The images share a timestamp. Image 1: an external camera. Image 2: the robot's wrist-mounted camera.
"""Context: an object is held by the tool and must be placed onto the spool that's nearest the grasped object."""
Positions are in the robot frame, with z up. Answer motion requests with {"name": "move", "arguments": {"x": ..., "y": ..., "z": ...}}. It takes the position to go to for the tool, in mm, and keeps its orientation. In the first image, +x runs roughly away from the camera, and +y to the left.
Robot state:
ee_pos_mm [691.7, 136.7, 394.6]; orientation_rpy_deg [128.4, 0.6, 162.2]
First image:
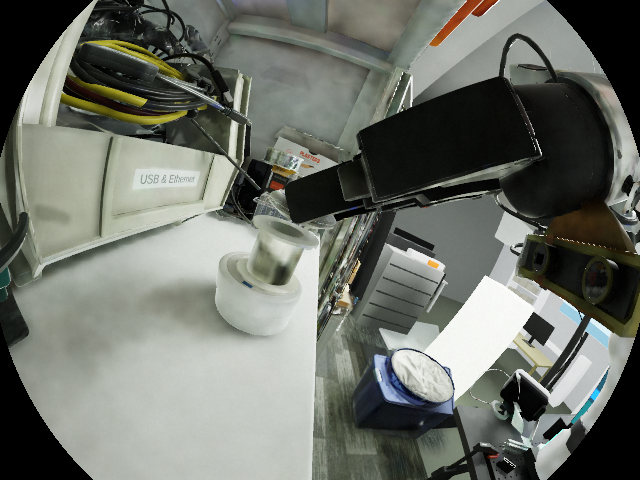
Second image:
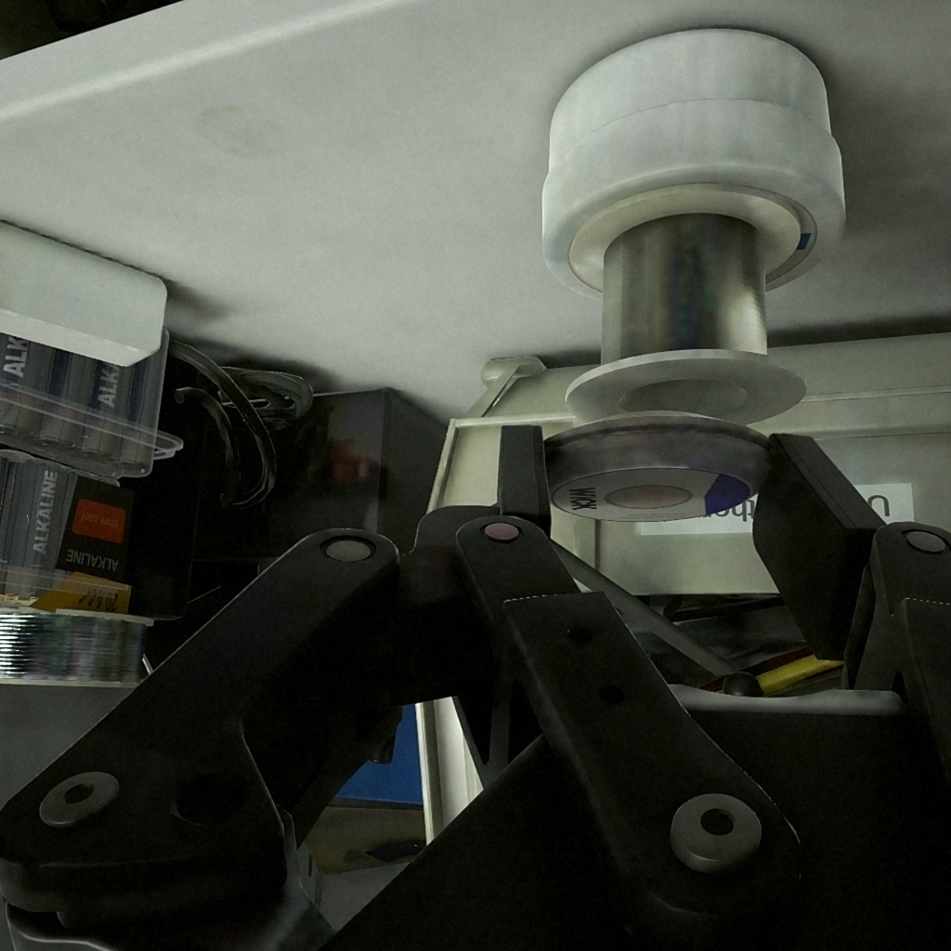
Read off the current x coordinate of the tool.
691.7
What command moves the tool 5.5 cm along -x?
{"name": "move", "arguments": {"x": 636.7, "y": 136.7, "z": 394.6}}
